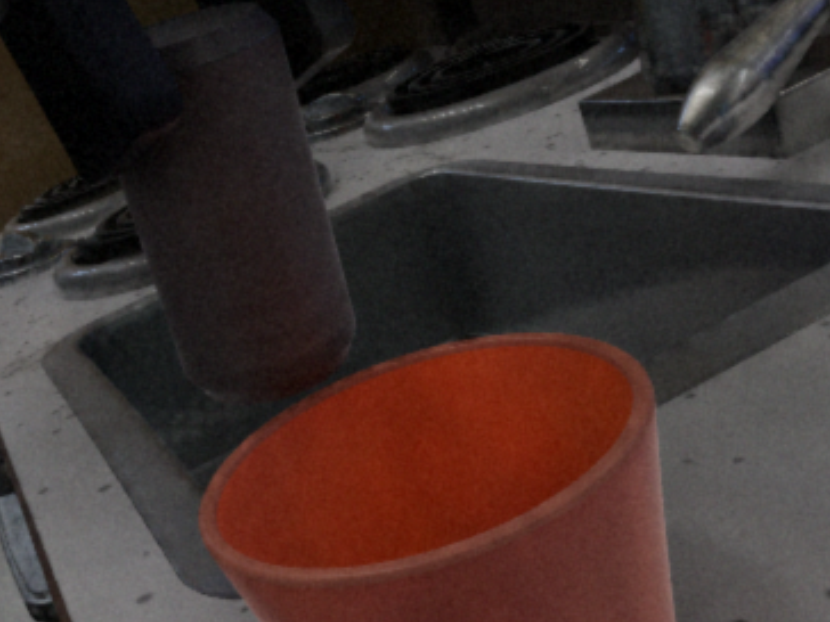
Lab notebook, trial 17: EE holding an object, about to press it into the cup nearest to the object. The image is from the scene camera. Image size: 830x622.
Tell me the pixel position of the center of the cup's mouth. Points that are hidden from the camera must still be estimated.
(411, 437)
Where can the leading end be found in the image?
(274, 364)
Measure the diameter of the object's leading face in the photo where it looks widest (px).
159
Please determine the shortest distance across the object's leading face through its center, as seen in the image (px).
70
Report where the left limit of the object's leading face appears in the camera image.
(198, 387)
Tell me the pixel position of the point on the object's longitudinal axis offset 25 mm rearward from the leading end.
(231, 219)
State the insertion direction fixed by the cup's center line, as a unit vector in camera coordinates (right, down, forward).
[0.37, 0.89, 0.26]
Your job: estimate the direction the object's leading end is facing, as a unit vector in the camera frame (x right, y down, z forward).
[0.28, 0.88, 0.38]
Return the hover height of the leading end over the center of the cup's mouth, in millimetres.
3.1
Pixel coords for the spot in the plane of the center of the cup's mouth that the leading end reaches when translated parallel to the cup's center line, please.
(281, 382)
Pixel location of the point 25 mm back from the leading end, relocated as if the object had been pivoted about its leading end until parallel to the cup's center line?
(216, 219)
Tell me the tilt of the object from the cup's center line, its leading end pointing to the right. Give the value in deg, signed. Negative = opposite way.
-5
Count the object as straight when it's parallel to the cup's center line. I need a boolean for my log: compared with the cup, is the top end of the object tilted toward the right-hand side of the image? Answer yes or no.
yes
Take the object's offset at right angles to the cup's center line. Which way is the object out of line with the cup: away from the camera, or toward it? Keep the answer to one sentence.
It is out of line away from the camera.
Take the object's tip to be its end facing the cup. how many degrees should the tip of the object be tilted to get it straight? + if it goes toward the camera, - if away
+7°
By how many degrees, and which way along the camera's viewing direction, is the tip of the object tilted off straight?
7° away from the camera
